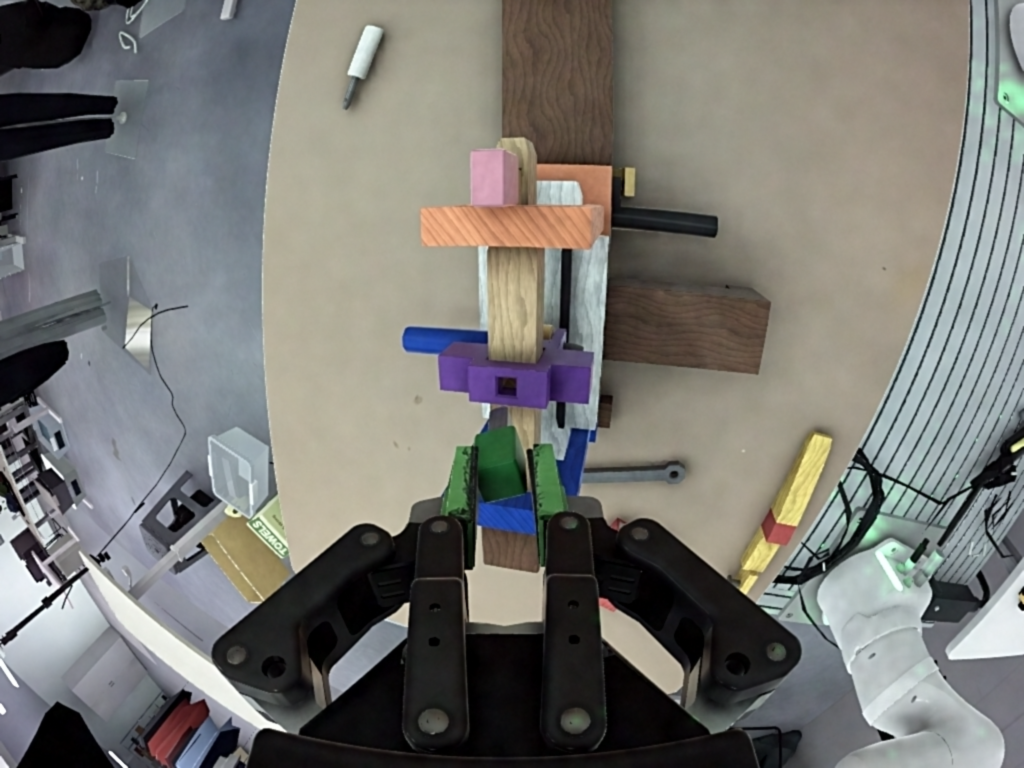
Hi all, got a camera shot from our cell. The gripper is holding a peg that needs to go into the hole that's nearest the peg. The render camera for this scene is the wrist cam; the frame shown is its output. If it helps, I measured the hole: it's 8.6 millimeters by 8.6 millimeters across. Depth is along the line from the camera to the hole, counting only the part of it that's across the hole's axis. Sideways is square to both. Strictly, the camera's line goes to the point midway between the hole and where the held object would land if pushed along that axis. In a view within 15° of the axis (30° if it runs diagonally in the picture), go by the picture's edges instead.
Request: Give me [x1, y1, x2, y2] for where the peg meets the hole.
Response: [440, 360, 550, 470]
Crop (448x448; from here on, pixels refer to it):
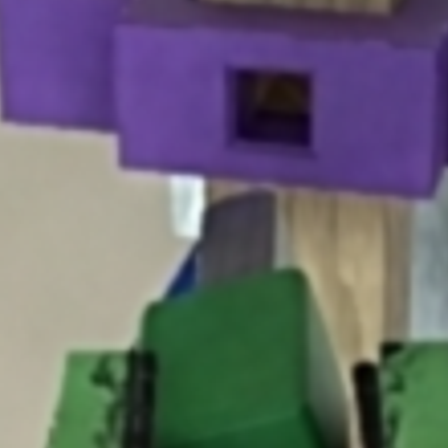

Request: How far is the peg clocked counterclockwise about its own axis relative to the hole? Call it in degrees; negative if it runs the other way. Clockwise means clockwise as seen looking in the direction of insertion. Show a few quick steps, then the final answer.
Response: Across its leading end, its midline runs from (222, 219) to (276, 205)
Matched to the hole, that would run from (221, 212) to (277, 211)
So it's rolled about 16° counterclockwise
=> 16

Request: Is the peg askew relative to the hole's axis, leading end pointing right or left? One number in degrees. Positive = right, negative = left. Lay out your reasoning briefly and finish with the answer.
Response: Leading end at (249, 212)
30 mm back along its center line: (244, 360)
If it were straight, that would be at (166, 356)
The difference has a component of 69.0 px right
At about 10.93 px/mm, that's 69.0 / 10.93 = 6.3 mm
Its back end leans asin(6.3 / 30) = 12° that way, so its leading end points left
=> -12

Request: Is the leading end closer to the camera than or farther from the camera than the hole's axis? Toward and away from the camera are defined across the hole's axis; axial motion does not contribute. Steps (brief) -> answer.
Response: Leading end at (249, 212), hole at (271, 111)
Gap along the axis ≈ 9.4 mm
Pushed straight in, it lands at (271, 174)
Its miss has a component of 54.5 px farther from the camera
Scale that way ≈ 8.04 px/mm
Offset = 54.5 / 8.04 = 6.8 mm
=> Farther

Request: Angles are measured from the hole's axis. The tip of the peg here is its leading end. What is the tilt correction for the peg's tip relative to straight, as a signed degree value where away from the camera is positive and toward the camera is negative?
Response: -7°

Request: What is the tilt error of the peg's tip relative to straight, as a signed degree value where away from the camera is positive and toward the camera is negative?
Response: +7°

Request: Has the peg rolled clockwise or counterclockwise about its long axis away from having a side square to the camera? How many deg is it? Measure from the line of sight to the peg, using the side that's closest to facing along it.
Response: 18 degrees counterclockwise
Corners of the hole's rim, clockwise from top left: (229, 67), (313, 75), (313, 154), (230, 146)
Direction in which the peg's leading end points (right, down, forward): [-0.01, -0.40, 0.92]
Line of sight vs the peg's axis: 27 degrees
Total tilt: 14 degrees
